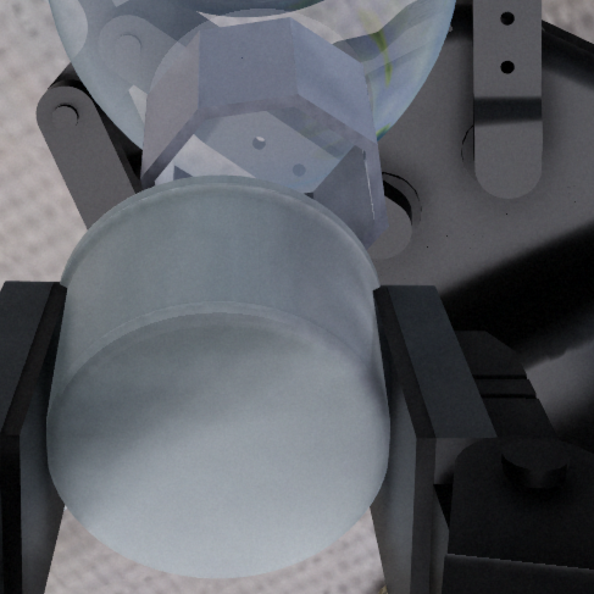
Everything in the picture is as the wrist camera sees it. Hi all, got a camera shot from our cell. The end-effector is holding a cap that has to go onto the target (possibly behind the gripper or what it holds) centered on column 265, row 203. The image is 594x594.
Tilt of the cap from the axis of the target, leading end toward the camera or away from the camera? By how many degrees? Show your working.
If it were straight, the cap would be seen about 38° from end-on
It's seen about 36° from end-on
Its back end leans 38 - 36 = 2° toward the camera, so its leading end points away from the camera
So: away, 2 degrees

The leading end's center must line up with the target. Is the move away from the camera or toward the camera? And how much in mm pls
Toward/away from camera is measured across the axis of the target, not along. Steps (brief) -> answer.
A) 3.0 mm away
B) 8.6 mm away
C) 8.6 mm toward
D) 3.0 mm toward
Leading end at [220, 313], target at [265, 203]
Gap along the axis ≈ 7.5 mm
Pushed straight on, it lands at [220, 270]
Its miss has a component of 65.7 px away from the camera
Scale that way ≈ 7.61 px/mm
Offset = 65.7 / 7.61 = 8.6 mm
So: C

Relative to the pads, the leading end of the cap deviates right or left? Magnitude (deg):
0 degrees

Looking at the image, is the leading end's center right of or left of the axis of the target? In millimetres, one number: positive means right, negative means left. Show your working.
Leading end at [220, 313], target at [265, 203]
Gap along the axis ≈ 7.5 mm
Pushed straight on, it lands at [220, 270]
Its miss has a component of 47.4 px left
Scale that way ≈ 9.26 px/mm
Offset = 47.4 / 9.26 = 5.1 mm
So: -5.1

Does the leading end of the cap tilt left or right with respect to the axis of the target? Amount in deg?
0 degrees
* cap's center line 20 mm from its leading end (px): [218, 443]
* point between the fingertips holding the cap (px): [219, 394]
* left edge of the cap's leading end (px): [57, 317]
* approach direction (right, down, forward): [-0.02, -0.47, 0.88]
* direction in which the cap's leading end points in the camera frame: [-0.01, -0.43, 0.90]
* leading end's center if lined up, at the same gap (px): [267, 245]
